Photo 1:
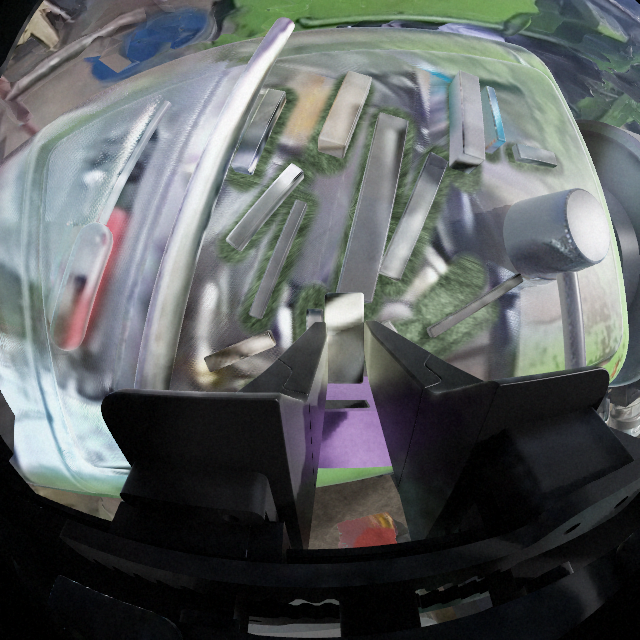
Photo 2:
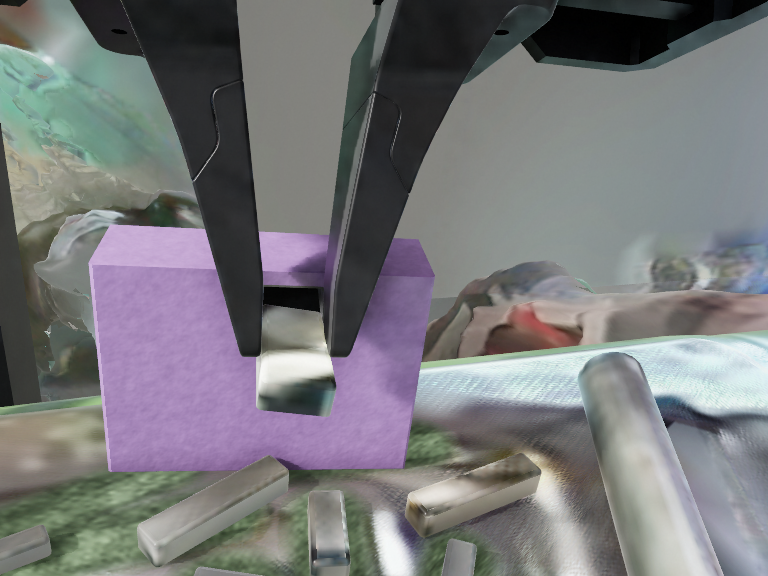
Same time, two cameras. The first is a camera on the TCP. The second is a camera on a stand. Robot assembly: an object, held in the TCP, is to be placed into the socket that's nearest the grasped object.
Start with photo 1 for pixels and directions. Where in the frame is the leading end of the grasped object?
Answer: (344, 381)
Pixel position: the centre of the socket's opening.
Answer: (344, 404)
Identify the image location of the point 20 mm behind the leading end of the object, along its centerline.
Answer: (344, 328)
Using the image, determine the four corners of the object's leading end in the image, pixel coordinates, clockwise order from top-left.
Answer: (327, 378), (363, 379), (363, 384), (325, 384)
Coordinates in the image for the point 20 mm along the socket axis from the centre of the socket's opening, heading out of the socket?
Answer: (345, 352)
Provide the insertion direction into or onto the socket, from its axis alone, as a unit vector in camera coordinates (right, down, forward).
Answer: [-0.01, 1.00, 0.03]
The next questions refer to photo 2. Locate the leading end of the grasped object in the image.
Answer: (289, 320)
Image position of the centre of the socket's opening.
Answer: (287, 306)
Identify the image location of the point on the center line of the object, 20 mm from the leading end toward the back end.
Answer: (293, 362)
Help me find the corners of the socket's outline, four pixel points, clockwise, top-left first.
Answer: (251, 286), (324, 288), (321, 325), (250, 323)
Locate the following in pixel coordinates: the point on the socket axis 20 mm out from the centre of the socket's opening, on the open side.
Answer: (288, 351)
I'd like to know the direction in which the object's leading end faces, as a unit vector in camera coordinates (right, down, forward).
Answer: [-0.17, -0.39, 0.91]
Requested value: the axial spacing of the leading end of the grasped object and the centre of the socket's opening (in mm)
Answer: 9.2 mm
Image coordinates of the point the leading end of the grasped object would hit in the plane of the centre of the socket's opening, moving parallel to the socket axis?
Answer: (288, 300)
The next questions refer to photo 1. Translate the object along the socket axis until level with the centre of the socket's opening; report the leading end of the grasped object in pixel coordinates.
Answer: (344, 405)
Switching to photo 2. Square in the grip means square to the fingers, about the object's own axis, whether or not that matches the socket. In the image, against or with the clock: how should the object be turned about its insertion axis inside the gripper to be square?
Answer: against the clock
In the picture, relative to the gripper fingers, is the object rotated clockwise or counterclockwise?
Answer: It's rotated clockwise.
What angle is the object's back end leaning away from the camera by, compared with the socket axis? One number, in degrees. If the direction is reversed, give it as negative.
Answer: -4.5
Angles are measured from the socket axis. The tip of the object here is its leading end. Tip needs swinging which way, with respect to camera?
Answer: Toward the camera.
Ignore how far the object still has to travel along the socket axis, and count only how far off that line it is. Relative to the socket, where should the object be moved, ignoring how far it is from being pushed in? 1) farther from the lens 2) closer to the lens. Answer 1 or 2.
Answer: 1
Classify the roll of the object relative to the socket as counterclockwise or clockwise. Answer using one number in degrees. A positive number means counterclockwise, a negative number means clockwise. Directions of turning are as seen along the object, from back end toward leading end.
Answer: -8.0
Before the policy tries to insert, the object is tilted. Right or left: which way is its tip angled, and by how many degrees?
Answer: Left, 2.0 degrees
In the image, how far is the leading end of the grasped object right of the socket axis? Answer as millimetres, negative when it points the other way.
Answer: 0.3
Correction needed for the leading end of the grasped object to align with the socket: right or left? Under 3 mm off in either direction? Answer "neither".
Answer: neither
